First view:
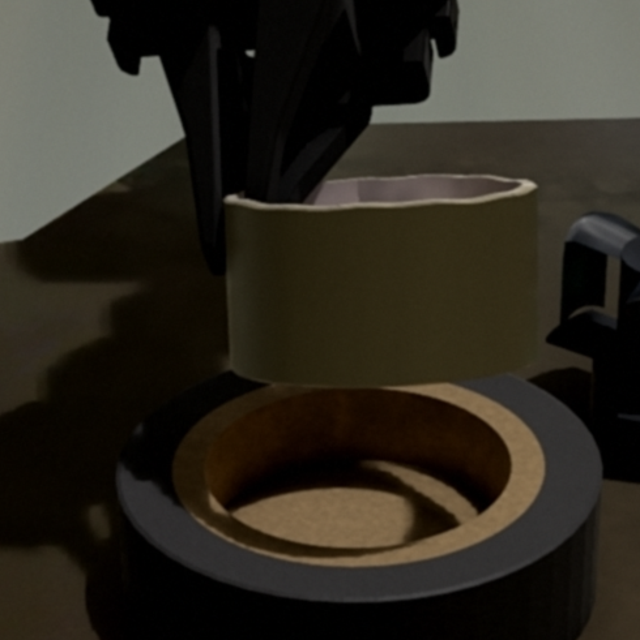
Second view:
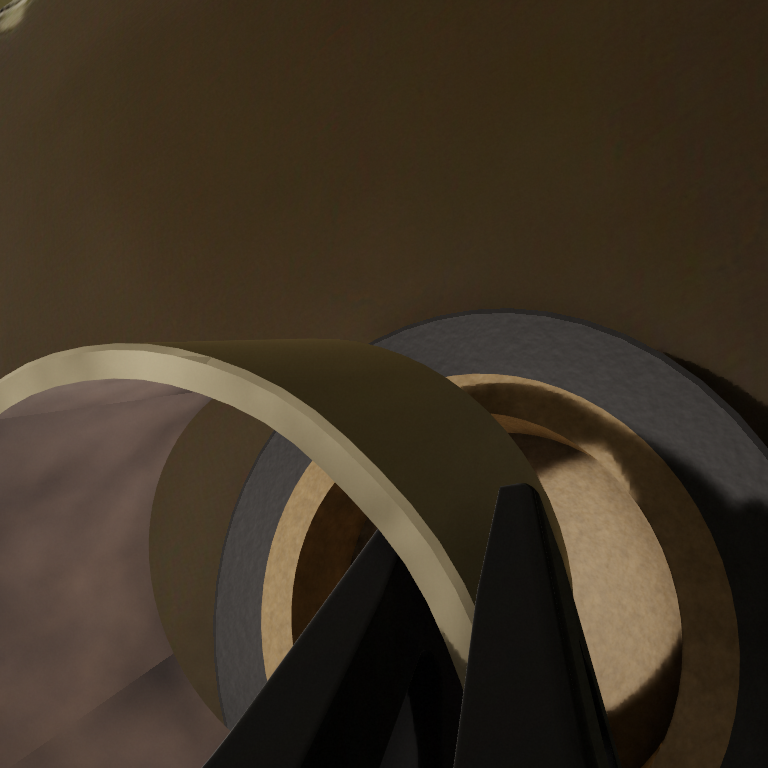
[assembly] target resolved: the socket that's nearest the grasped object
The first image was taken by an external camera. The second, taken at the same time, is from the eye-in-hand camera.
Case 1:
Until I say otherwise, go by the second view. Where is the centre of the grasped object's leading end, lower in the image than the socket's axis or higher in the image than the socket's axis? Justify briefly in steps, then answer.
Leading end at [325, 579], socket at [458, 612]
Gap along the axis ≈ 38.1 mm
Pushed straight in, it lands at [418, 577]
Its miss has a component of 37.5 px up in the image
Scale that way ≈ 4.78 px/mm
Offset = 37.5 / 4.78 = 7.8 mm
Answer: higher
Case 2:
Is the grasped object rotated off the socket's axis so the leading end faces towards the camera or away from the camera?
away
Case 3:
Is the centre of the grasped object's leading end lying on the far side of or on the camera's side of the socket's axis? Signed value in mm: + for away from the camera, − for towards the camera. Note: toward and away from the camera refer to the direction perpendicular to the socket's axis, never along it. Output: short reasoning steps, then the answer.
The second view: leading end at [325, 579], socket at [458, 612]
The first view: leading end at [383, 362], socket at [357, 463]
Let g be the gap along the axis, d the offset away from the second view's camera, and s the offset downward in the second view
s ≈ -7.9 mm
In the second view it looks 22.2 mm out along the axis: 0.38 g + 0.92 d + 0.06 s = 22.2
In the first view it looks 27.8 mm out along the axis: 0.85 g - 0.08 d + 0.51 s = 27.8
Solving: g = 38.3 mm, d = 8.8 mm
Answer: 8.8
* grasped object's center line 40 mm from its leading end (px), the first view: [380, 216]
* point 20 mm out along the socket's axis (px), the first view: [356, 403]
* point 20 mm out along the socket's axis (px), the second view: [418, 617]
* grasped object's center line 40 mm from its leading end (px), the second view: [176, 697]
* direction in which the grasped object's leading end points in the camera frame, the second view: [0.36, -0.08, 0.93]
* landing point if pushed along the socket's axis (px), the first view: [384, 480]
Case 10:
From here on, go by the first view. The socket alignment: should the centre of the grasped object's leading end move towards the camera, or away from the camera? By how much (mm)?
away, 9.1 mm
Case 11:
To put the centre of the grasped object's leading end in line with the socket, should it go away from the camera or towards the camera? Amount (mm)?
away, 9.1 mm
